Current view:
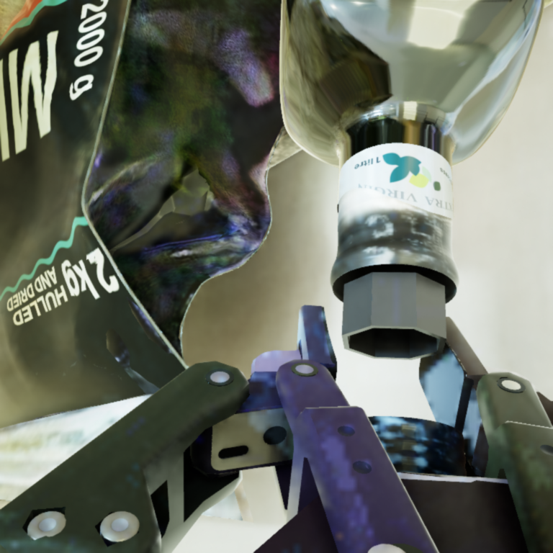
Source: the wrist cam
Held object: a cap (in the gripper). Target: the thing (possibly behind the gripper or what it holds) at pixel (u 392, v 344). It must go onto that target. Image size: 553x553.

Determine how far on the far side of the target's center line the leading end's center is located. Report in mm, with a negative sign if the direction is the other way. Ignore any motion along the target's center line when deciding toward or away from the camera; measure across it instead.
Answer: +0.9
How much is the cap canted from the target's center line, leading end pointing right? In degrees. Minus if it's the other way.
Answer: -1
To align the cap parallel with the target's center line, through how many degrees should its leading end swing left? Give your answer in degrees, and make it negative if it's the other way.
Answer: -1
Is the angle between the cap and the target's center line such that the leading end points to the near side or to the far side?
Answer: far side
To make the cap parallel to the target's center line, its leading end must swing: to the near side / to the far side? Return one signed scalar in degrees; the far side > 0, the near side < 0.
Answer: -3
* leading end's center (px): (392, 434)
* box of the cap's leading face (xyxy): [324, 415, 464, 450]
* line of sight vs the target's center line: 71 degrees
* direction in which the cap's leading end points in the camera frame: [0.09, -0.87, 0.48]
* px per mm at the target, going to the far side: 1.3
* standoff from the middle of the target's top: 22.3 mm
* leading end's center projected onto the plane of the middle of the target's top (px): (393, 345)
